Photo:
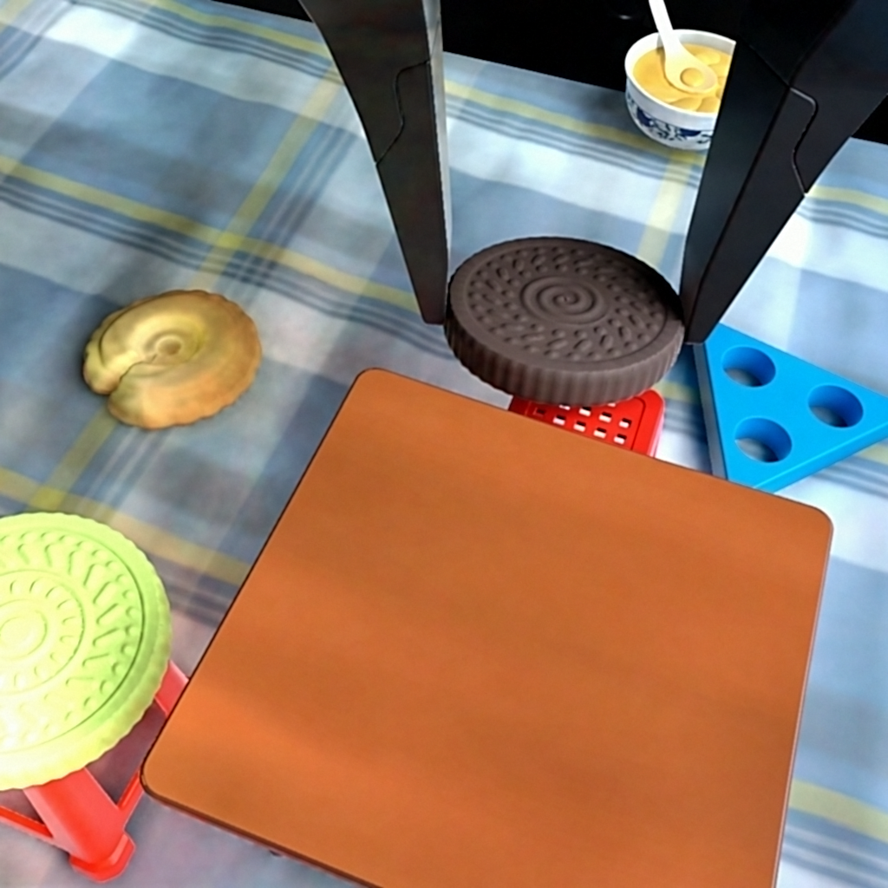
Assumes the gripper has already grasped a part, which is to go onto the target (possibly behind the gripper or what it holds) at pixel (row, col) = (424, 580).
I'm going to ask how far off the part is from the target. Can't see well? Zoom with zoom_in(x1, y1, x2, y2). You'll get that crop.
zoom_in(300, 120, 730, 550)
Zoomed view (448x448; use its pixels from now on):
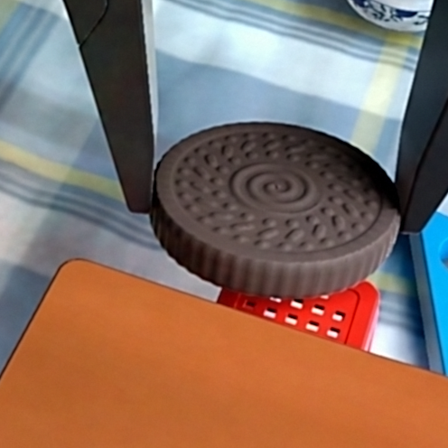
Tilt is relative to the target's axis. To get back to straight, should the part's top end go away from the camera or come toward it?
Toward
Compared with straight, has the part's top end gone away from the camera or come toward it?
Away
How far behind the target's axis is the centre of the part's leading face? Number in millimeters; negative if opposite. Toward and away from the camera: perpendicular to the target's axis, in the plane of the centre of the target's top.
16
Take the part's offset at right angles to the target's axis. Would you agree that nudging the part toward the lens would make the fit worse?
No
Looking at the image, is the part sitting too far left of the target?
Yes
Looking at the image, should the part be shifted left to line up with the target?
No
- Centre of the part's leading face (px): x=270, y=222
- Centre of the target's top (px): x=291, y=317
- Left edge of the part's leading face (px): x=150, y=199
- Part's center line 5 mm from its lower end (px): x=273, y=200
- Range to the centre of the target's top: 19.2 cm
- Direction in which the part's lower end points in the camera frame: [-0.06, 0.72, 0.69]
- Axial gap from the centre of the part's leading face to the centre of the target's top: 6 mm
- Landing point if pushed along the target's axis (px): x=265, y=245
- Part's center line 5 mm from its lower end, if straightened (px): x=273, y=204
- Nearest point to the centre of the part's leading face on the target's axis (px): x=297, y=295
